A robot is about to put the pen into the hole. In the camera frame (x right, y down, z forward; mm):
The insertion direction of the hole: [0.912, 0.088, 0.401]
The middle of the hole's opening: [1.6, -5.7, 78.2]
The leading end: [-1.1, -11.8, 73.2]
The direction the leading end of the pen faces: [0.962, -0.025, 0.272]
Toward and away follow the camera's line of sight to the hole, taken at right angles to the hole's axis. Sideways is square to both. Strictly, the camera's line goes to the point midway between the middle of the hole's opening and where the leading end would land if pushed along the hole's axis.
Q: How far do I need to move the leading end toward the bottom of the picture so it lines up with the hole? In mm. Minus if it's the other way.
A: 6.1
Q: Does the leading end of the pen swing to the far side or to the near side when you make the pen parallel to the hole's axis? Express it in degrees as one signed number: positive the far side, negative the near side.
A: 7
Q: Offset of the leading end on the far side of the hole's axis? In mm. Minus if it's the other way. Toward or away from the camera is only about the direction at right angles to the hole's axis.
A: -2.5
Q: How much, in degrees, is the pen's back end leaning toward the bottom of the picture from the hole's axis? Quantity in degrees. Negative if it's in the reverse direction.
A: 8
